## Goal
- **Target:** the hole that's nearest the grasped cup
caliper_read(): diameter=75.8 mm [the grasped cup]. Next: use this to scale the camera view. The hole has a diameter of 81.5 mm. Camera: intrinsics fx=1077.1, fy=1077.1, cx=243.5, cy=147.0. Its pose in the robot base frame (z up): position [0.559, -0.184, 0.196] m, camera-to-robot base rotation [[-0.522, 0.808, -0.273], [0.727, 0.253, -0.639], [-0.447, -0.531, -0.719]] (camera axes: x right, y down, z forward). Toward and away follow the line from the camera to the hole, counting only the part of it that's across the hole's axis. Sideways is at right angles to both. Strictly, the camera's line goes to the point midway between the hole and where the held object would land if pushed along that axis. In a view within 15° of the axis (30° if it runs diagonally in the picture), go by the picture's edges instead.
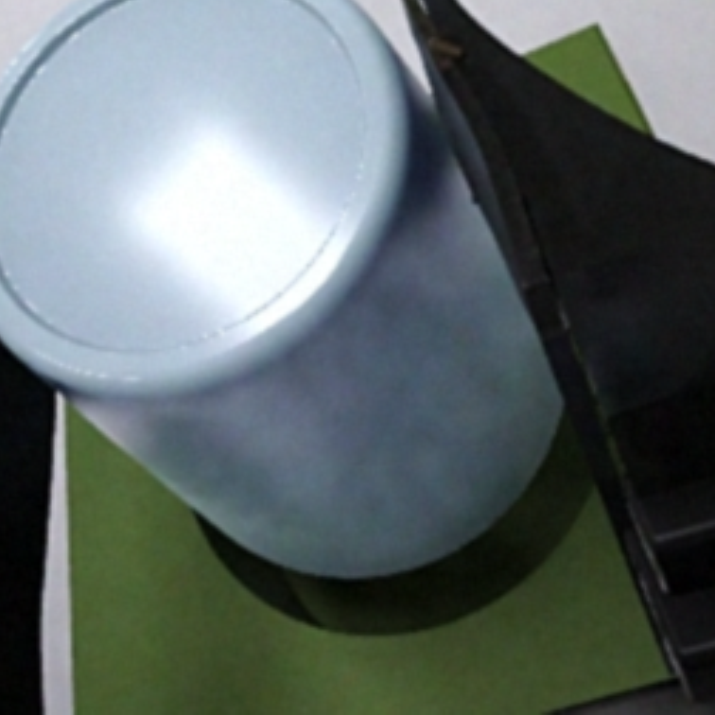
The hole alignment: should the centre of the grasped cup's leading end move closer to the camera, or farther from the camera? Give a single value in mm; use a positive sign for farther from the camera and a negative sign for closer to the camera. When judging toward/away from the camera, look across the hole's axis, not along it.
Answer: -5.7
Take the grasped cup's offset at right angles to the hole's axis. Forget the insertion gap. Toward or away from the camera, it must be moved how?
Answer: Toward the camera
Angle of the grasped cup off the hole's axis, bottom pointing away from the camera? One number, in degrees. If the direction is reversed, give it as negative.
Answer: 11
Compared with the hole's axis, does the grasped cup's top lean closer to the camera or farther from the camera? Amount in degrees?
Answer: 11 degrees closer
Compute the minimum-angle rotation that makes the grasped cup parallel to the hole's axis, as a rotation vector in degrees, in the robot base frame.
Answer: [10, -3, 0]
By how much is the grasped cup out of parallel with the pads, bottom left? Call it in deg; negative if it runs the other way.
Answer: 1
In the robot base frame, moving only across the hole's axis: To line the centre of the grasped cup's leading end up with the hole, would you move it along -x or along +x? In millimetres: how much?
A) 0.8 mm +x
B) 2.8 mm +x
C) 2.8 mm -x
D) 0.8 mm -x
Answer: B
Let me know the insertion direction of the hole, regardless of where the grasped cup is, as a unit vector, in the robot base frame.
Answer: [0.00, 0.00, -1.00]
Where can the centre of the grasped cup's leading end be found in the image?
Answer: (347, 346)
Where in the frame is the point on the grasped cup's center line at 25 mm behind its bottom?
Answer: (306, 302)
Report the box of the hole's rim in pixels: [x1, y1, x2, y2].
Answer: [179, 189, 613, 636]
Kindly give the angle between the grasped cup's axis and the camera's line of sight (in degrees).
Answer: 22
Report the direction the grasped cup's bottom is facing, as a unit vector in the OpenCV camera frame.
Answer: [0.34, 0.43, 0.84]
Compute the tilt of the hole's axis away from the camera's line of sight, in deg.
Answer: 30
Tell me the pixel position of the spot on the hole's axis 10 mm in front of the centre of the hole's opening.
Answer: (356, 365)
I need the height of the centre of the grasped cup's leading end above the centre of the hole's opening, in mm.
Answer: 7.3
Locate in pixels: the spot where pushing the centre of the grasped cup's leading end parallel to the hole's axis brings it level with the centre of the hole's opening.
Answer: (362, 362)
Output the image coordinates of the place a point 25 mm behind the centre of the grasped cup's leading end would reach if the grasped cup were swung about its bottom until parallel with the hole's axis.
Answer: (288, 284)
